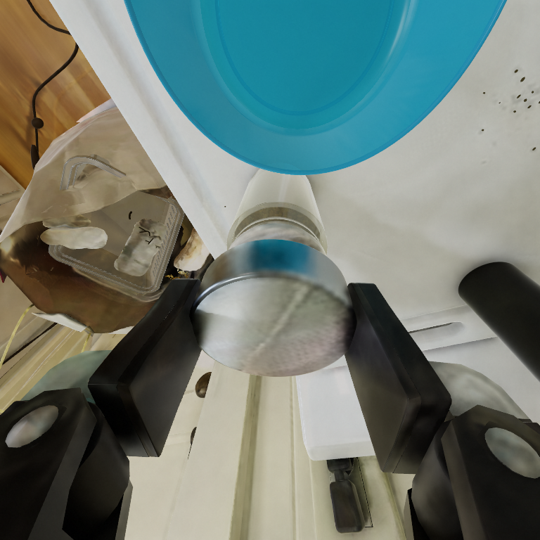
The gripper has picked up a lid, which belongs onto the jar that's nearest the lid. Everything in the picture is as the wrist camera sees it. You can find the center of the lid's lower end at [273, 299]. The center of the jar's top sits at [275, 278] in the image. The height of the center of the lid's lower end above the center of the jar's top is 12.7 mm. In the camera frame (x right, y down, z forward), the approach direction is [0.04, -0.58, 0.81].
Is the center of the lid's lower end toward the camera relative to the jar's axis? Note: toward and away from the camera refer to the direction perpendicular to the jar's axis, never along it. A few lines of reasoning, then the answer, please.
Leading end at [273, 299], jar at [275, 278]
Gap along the axis ≈ 12.7 mm
Pushed straight on, it lands at [274, 274]
Its miss has a component of 3.9 px toward the camera
Scale that way ≈ 2.24 px/mm
Offset = 3.9 / 2.24 = 1.7 mm
=> yes
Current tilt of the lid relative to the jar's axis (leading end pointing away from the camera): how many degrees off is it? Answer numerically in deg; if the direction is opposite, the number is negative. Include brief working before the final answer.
If it were straight, the lid would be seen about 42° from end-on
It's seen about 46° from end-on
Its rear end leans 46 - 42 = 4° away from the camera, so its leading end points toward the camera
=> -4
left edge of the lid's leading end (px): [202, 295]
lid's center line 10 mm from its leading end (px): [272, 324]
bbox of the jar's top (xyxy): [222, 230, 330, 316]
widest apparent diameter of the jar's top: 108 px
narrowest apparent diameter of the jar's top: 86 px
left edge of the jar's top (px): [222, 276]
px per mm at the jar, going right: 2.8
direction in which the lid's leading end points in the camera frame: [0.05, -0.63, 0.77]
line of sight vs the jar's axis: 38 degrees
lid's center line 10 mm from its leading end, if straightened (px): [272, 323]
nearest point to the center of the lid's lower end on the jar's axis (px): [274, 303]
